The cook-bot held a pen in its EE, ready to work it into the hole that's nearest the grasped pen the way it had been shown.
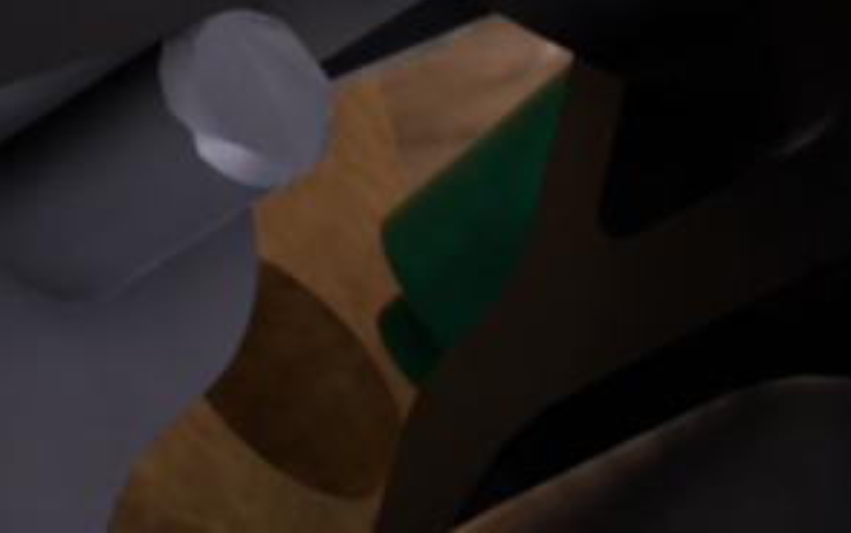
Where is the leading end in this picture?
x=427, y=366

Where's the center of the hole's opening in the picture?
x=290, y=369

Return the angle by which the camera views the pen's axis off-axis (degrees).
72°

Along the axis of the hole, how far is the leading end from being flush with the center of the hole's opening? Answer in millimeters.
6.7 mm

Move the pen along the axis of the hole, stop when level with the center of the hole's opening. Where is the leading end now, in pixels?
x=351, y=432

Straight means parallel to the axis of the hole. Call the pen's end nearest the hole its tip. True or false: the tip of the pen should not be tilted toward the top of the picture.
False

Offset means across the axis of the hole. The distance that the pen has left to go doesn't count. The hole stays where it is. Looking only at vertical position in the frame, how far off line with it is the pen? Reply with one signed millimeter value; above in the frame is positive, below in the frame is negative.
-5.8 mm

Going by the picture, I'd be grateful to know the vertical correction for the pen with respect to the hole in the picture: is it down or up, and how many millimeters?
Up, 5.8 mm

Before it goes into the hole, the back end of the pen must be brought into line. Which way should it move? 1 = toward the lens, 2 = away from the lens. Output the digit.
1
